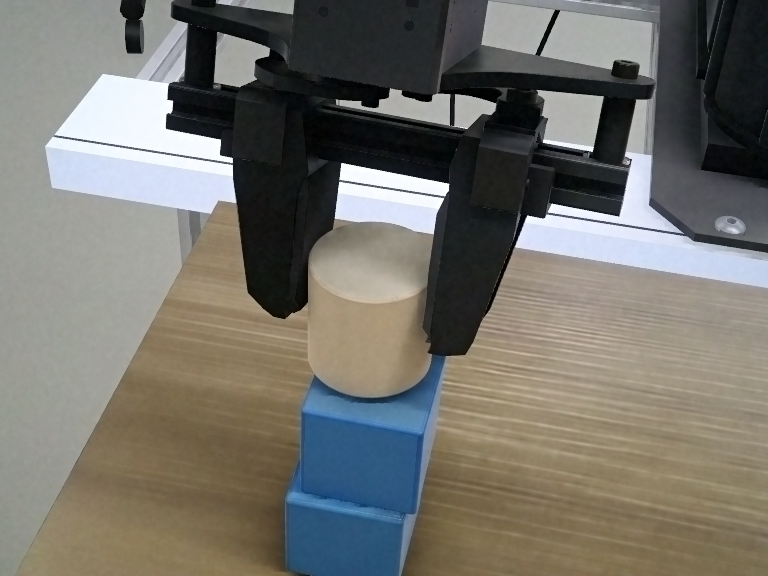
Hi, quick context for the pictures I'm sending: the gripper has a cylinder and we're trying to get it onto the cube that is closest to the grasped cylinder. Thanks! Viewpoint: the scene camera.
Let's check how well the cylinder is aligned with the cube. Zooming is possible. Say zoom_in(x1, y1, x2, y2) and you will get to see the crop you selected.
zoom_in(230, 220, 560, 550)
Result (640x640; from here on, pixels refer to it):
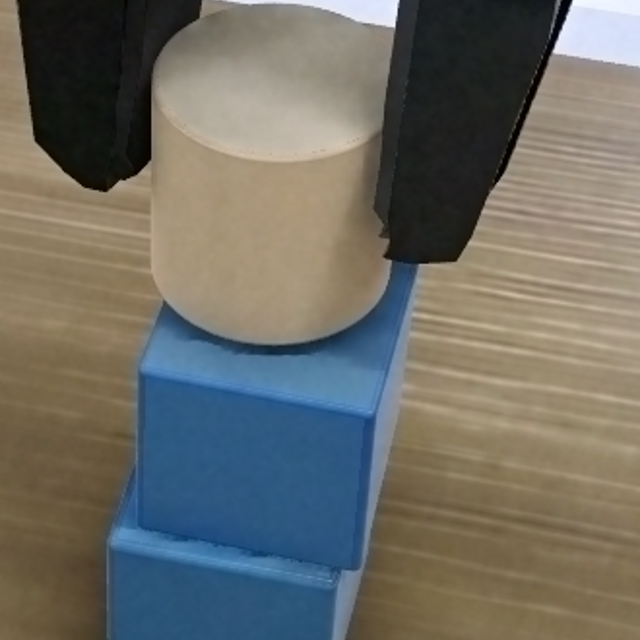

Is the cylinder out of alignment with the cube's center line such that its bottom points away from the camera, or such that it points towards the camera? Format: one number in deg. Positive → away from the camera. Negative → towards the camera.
0

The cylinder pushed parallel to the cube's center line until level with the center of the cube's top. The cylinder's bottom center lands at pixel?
[270, 269]

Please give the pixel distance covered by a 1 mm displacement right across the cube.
8.3

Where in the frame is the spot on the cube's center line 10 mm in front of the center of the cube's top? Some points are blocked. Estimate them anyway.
[285, 249]

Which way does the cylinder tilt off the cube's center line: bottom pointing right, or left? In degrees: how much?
right, 1°

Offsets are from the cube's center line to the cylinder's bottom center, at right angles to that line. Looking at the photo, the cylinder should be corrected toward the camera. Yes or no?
Yes

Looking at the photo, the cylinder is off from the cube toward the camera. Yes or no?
No

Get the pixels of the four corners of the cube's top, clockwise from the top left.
[195, 213], [421, 255], [377, 417], [133, 370]

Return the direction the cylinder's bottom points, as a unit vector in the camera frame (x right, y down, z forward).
[-0.03, 0.77, 0.64]

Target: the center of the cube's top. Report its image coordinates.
[282, 310]

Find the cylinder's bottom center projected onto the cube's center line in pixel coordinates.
[282, 303]

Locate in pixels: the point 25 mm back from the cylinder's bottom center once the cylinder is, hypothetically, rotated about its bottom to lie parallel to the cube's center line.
[278, 104]

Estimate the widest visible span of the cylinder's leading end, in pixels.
239 px

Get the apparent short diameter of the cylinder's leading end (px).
162 px

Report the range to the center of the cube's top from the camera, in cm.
27.4 cm

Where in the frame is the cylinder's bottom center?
[271, 262]
